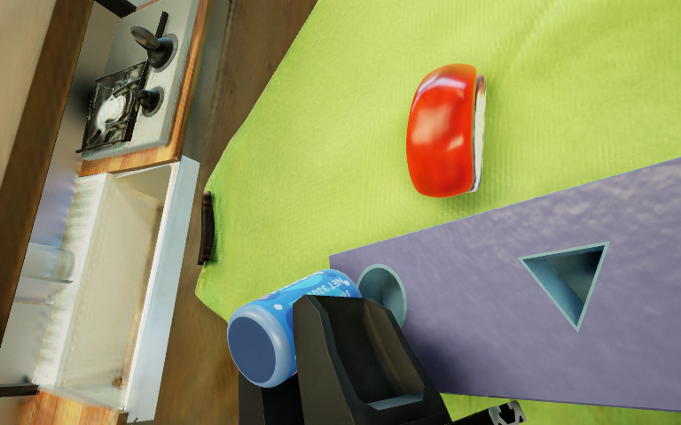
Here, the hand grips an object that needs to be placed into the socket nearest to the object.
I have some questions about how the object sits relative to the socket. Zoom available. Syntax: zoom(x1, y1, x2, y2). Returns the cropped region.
zoom(180, 155, 450, 425)
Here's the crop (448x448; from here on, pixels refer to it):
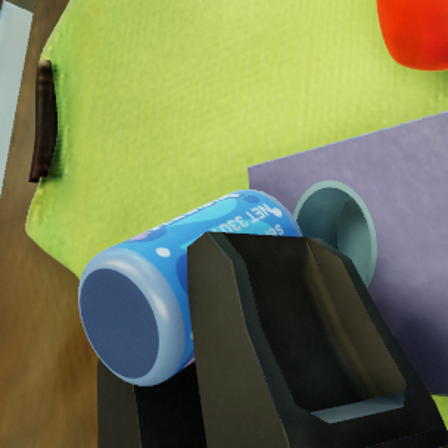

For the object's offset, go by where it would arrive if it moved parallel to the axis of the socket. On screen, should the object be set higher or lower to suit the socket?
lower

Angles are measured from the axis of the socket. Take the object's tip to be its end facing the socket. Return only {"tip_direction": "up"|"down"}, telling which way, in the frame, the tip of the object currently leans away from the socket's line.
{"tip_direction": "up"}

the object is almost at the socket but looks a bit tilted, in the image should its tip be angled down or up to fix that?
its tip should be angled down.

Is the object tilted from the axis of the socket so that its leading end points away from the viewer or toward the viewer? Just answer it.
Away
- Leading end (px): (265,240)
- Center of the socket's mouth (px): (330,243)
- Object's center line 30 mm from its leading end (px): (152,305)
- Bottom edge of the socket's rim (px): (335,300)
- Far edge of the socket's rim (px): (294,245)
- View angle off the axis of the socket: 46°
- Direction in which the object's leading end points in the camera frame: [0.59, -0.18, 0.79]

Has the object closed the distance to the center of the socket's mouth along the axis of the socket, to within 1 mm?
No
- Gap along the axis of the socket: 16 mm
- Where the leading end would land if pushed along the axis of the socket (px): (327,236)
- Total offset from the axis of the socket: 2 mm
